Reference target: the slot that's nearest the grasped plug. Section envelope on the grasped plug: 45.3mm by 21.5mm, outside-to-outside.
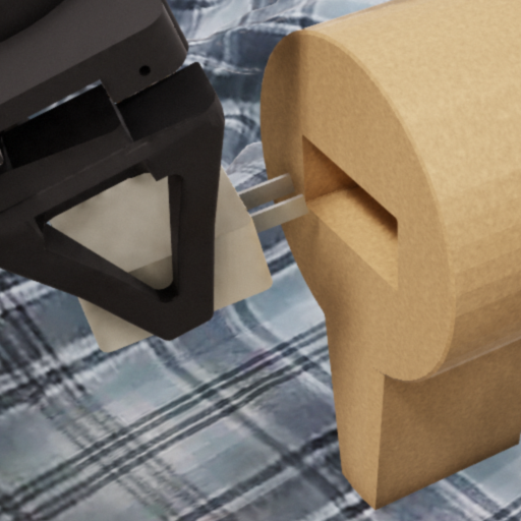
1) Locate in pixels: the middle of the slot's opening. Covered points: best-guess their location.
(349, 211)

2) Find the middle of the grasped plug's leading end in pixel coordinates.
(298, 192)

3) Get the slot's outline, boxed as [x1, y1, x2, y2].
[302, 133, 397, 292]

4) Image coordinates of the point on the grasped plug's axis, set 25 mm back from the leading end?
(213, 226)

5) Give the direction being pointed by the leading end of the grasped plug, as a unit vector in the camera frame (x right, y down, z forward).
[0.92, -0.37, 0.11]

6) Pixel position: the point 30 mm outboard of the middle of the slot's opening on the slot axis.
(248, 249)

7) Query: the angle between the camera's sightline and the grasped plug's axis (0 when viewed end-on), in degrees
82.9

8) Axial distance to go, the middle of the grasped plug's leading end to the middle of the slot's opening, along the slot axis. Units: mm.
3 mm

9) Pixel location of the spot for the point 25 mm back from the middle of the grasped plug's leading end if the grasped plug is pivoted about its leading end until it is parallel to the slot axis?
(217, 222)

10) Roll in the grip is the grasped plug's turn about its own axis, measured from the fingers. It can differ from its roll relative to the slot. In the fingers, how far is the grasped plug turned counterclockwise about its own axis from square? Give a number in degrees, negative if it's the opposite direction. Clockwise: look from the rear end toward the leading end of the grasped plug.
5.6

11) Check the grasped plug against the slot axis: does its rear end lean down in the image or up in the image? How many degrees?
1.1° down

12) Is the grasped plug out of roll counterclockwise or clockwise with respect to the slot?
Counterclockwise

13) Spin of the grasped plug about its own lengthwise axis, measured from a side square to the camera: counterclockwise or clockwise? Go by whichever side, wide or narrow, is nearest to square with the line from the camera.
Clockwise

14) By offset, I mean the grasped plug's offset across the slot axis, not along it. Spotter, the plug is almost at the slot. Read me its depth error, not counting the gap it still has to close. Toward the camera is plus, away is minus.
-21 mm

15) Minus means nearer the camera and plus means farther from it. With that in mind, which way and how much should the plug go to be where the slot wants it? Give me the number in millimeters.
-21 mm

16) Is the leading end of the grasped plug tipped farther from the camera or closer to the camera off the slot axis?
Closer

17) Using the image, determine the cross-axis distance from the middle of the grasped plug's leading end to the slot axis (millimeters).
23
